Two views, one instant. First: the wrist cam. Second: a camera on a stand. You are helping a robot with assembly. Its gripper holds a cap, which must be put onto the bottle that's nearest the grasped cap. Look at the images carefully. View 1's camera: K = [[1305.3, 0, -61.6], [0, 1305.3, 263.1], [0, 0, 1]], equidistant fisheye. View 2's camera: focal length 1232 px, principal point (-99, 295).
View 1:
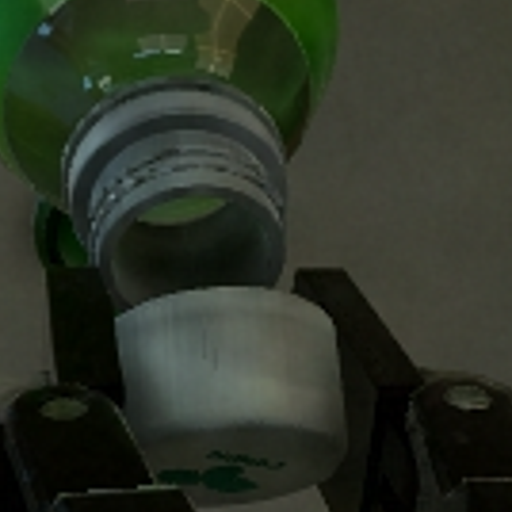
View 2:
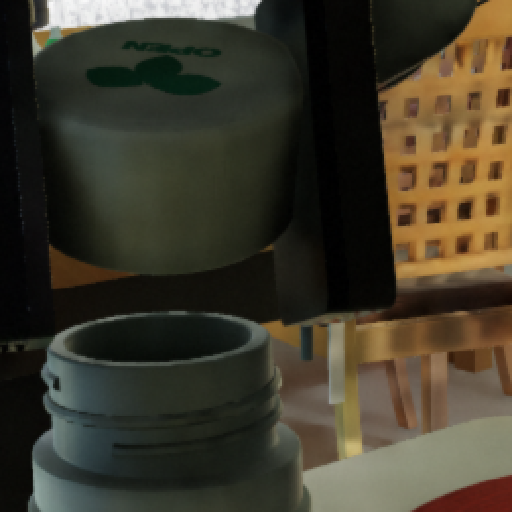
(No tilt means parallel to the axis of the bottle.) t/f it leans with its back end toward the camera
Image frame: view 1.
false
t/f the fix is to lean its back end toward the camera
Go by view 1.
true
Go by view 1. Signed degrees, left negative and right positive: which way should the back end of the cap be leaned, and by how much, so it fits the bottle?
+5°
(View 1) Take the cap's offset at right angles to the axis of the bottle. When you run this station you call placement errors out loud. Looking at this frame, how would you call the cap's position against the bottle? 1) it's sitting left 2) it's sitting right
2
